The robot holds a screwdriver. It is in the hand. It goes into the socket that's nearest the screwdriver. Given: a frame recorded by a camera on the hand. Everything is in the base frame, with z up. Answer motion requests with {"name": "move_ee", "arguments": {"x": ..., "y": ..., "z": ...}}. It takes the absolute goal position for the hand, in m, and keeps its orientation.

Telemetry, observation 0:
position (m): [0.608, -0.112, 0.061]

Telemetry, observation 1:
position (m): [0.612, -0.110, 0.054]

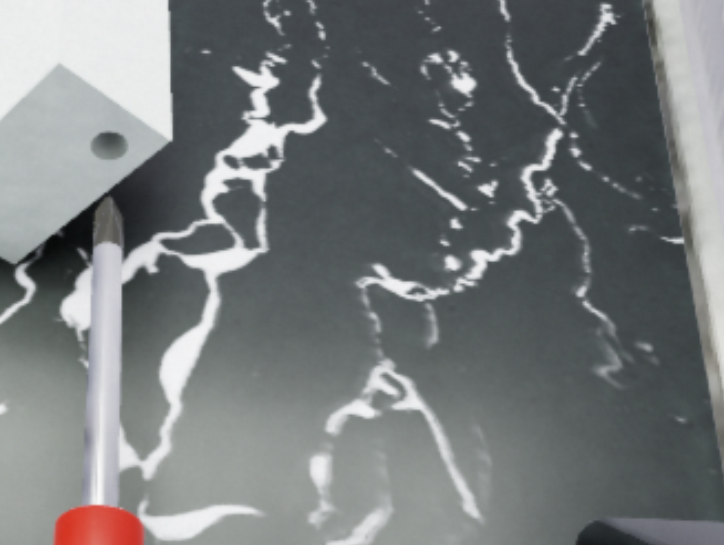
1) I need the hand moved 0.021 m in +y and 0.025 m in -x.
{"name": "move_ee", "arguments": {"x": 0.587, "y": -0.089, "z": 0.054}}

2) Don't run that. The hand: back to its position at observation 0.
{"name": "move_ee", "arguments": {"x": 0.608, "y": -0.112, "z": 0.061}}
